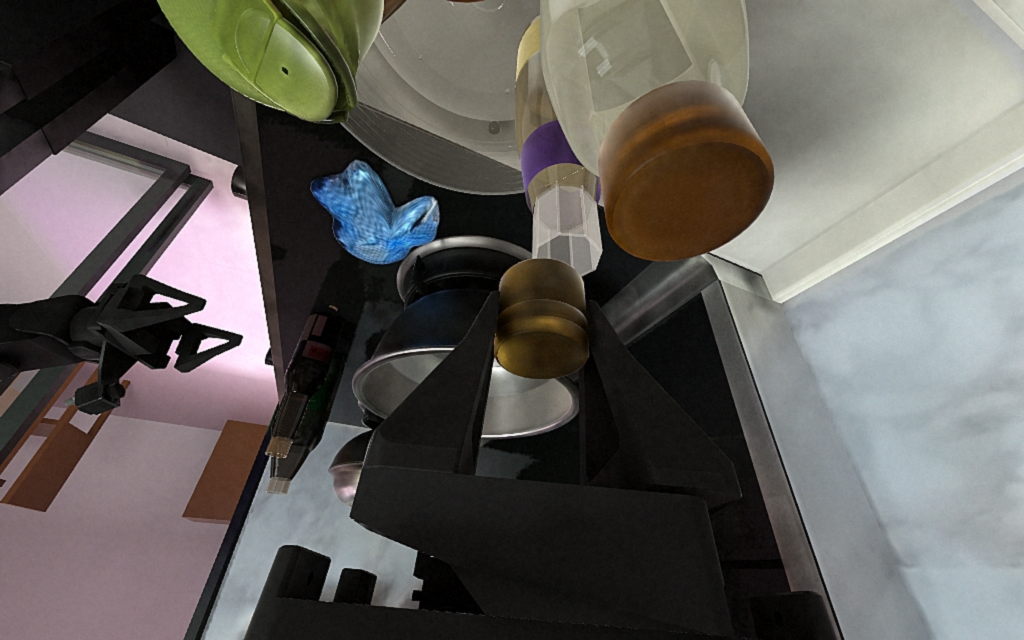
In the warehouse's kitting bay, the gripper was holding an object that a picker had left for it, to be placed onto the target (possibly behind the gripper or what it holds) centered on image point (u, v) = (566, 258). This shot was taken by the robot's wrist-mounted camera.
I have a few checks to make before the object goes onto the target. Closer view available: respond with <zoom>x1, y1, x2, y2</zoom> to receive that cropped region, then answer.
<zoom>450, 190, 670, 410</zoom>
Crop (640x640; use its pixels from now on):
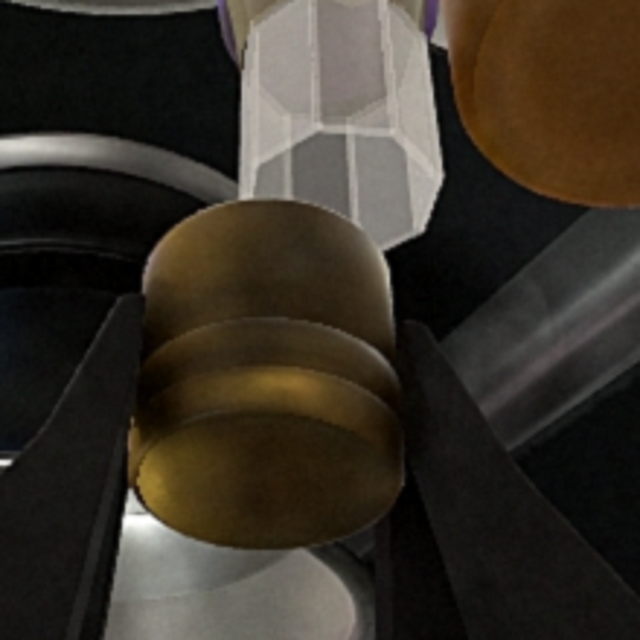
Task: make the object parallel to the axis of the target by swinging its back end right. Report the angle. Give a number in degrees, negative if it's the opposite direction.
0.2
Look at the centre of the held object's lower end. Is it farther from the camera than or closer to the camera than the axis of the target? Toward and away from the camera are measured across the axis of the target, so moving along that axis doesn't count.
farther
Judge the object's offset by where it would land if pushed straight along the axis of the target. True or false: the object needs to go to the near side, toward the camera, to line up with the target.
True
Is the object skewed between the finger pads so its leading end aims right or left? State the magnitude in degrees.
left, 1.2 deg
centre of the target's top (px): (339, 198)
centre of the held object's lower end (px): (265, 285)
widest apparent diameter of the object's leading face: 245 px
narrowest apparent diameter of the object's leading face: 166 px
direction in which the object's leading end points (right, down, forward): [0.05, -0.79, 0.61]
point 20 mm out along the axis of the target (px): (345, 312)
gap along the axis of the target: 10 mm
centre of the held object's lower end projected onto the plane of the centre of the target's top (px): (265, 229)
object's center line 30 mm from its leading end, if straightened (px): (266, 473)
